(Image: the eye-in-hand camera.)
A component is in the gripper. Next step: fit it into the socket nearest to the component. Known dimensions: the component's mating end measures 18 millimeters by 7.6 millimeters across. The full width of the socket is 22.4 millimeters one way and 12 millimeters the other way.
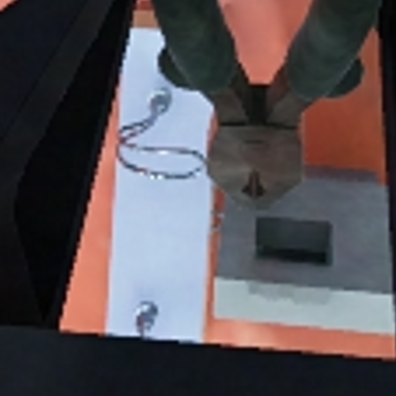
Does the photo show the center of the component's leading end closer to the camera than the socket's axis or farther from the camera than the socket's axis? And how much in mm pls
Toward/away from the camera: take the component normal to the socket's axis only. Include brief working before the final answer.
Leading end at [253, 200], socket at [293, 240]
Gap along the axis ≈ 13.9 mm
Pushed straight in, it lands at [251, 229]
Its miss has a component of 5.5 px farther from the camera
Scale that way ≈ 3.59 px/mm
Offset = 5.5 / 3.59 = 1.5 mm
Answer: farther, 1.5 mm

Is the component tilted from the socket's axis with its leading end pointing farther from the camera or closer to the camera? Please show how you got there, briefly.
If it were straight, the component would be seen about 31° from end-on
It's seen about 20° from end-on
Its tail end leans 31 - 20 = 11° closer to the camera, so its leading end points farther from the camera
Answer: farther

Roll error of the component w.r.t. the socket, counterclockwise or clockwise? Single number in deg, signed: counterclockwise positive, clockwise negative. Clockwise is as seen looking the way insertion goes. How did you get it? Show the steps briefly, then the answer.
Across its leading end, its midline runs from [237, 199] to [269, 201]
Matched to the socket, that would run from [237, 199] to [269, 202]
So it's rolled about 2° counterclockwise
Answer: 2
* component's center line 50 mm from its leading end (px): [258, 115]
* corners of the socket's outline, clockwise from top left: [256, 215], [332, 222], [332, 266], [253, 258]
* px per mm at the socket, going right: 3.5
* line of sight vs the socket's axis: 29 degrees
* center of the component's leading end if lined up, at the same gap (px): [297, 211]
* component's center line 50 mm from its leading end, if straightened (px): [261, 80]
